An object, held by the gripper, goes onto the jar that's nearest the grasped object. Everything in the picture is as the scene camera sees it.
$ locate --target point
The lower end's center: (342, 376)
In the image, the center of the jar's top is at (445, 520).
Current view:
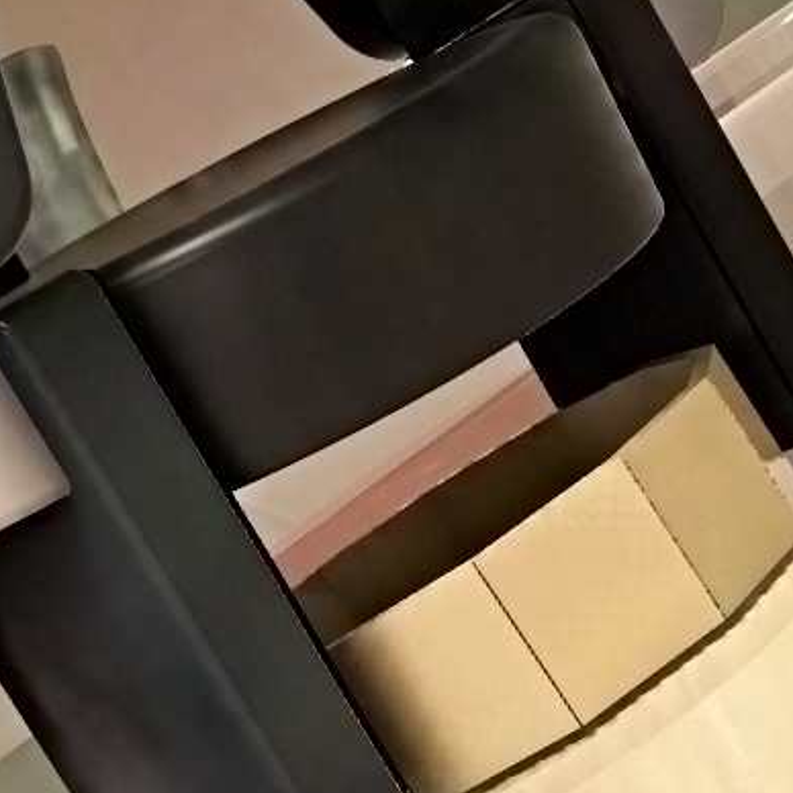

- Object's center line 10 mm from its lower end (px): (271, 244)
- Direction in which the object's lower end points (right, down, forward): [0.47, 0.86, 0.21]
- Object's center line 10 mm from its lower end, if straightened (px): (258, 251)
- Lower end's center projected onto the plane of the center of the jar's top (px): (440, 523)

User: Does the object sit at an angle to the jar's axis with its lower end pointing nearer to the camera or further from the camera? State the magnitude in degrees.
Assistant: 5° further

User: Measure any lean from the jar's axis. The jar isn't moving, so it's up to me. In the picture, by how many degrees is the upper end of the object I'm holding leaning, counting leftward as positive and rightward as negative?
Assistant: -5°

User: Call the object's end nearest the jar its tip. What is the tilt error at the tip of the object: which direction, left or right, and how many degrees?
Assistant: Left, 5°

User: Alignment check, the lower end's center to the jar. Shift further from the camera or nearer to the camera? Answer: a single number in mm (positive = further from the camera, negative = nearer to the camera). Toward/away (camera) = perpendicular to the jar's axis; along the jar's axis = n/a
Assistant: 0

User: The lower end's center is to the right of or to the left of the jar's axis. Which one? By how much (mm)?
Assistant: 0 mm
